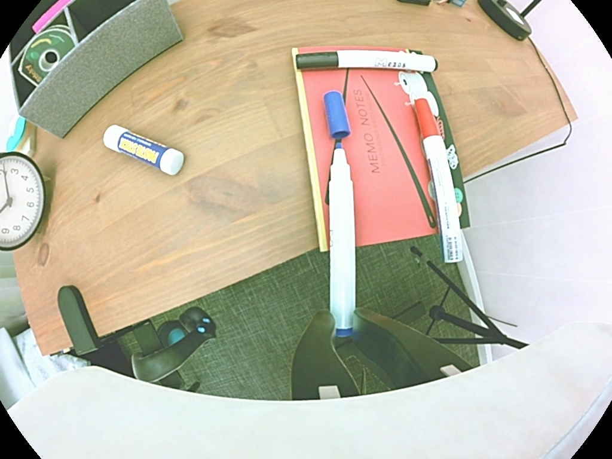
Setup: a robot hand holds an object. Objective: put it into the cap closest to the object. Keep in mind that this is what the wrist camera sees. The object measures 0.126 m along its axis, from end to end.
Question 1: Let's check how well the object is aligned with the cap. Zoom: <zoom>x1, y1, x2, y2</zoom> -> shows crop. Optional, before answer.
<zoom>280, 110, 380, 210</zoom>
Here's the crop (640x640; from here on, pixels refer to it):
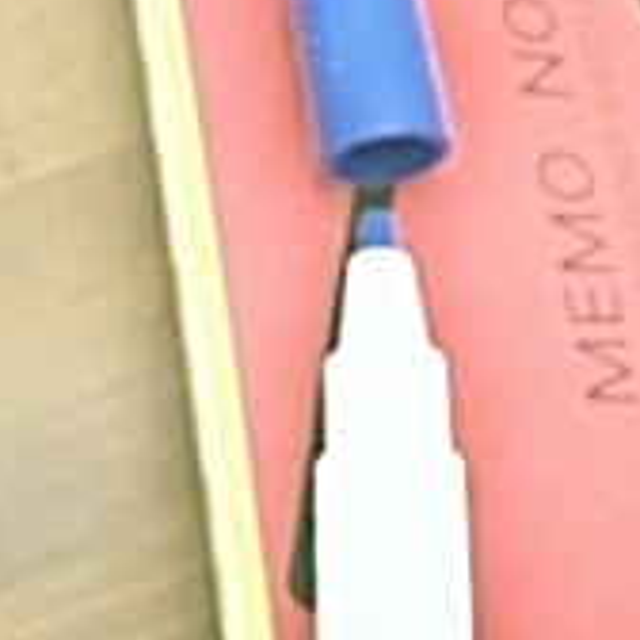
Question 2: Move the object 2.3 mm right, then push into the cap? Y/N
No. Swing the object's tail end 6° right and 7° to the far side, pivoting on its leading end. Then make that move, and slide it straight in.
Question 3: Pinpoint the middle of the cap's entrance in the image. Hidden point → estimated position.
(387, 159)
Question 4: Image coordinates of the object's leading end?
(376, 216)
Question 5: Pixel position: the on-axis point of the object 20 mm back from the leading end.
(385, 384)
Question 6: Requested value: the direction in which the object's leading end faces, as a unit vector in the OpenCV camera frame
[0.00, -0.99, 0.16]
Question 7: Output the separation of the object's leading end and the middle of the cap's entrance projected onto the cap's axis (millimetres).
7.4
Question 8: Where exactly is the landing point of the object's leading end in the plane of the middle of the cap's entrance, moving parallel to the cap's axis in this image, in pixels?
(365, 155)
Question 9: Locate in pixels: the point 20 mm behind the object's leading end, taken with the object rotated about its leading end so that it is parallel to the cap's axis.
(407, 389)
